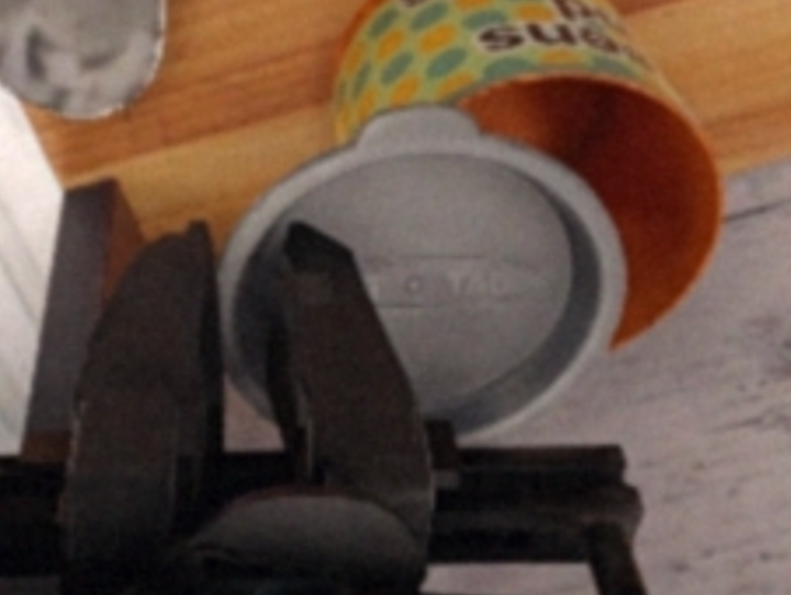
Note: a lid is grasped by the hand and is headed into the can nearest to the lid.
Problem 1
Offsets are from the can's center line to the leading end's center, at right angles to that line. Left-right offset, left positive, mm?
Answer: 22.8 mm

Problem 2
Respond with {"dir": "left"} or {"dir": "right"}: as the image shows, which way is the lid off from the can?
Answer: {"dir": "left"}
